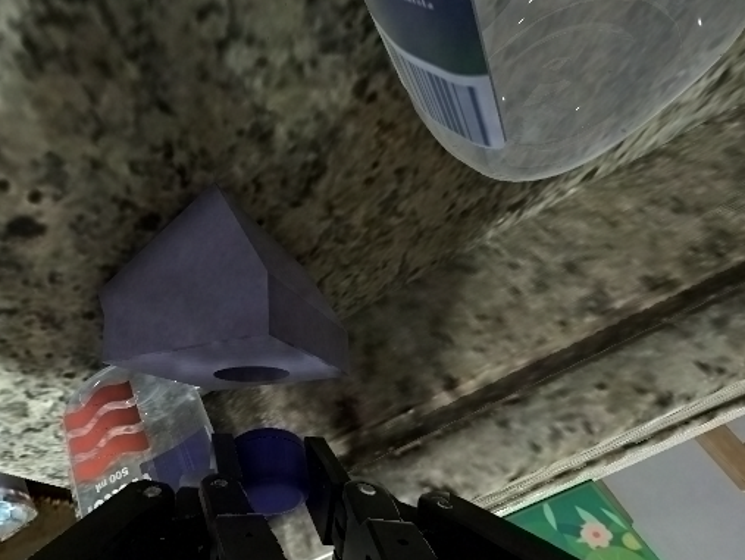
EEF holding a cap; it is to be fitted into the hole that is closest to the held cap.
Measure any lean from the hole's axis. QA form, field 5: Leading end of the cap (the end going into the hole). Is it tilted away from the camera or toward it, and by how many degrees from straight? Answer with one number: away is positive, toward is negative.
32°
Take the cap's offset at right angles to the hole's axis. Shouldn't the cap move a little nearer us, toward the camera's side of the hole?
No
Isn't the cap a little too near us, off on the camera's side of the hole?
Yes
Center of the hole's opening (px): (251, 374)
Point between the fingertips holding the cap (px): (264, 461)
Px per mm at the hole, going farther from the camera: 0.5
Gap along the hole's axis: 31.6 mm
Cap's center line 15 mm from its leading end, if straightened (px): (266, 490)
